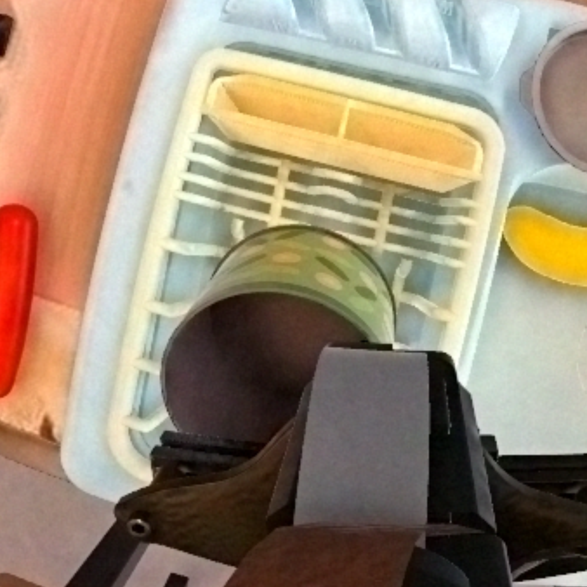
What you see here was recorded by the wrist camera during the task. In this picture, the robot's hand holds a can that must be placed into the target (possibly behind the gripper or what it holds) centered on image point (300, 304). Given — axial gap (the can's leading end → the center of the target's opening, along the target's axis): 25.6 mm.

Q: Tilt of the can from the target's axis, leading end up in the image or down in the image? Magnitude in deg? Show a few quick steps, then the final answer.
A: Leading end at (300, 315)
50 mm back along its center line: (277, 388)
If it were straight, that would be at (289, 340)
The difference has a component of 49.2 px down in the image
At about 3.56 px/mm, that's 49.2 / 3.56 = 13.8 mm
Its rear end leans asin(13.8 / 50) = 16° that way, so its leading end points up in the image
Answer: up, 16°
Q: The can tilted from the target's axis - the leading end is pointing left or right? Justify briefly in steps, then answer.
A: Leading end at (300, 315)
50 mm back along its center line: (277, 388)
If it were straight, that would be at (289, 340)
The difference has a component of 14.0 px left
At about 3.69 px/mm, that's 14.0 / 3.69 = 3.8 mm
Its rear end leans asin(3.8 / 50) = 4° that way, so its leading end points right
Answer: right
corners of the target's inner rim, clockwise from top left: (208, 61), (494, 129), (396, 527), (117, 458)
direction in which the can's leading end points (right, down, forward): [0.05, -0.16, 0.99]
